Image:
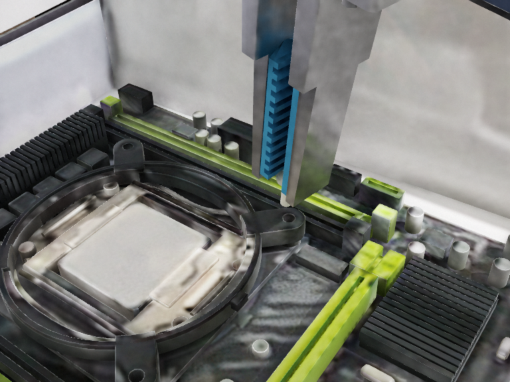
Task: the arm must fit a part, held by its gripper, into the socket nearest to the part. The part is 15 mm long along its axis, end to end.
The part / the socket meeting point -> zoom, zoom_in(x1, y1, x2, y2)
zoom_in(230, 170, 330, 270)
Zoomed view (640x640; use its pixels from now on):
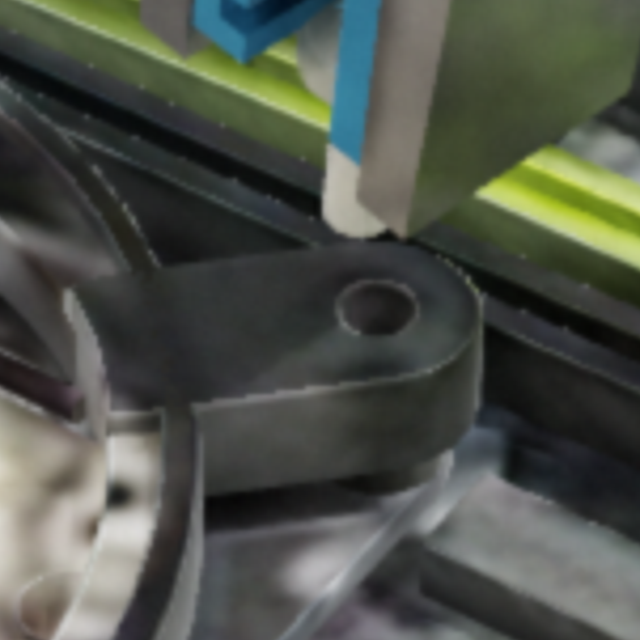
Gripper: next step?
Tilt the part's back end 3° left and 6° to the far side, pivoting on its leading end. Move the part 1 mm right and 1 mm to the near side. Then push it straight in.
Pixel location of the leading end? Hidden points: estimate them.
(357, 215)
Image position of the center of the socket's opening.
(377, 307)
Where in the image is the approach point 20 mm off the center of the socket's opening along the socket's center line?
(384, 27)
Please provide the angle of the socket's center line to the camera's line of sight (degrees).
48
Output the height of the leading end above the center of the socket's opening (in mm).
6
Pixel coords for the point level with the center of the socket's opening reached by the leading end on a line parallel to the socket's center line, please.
(356, 293)
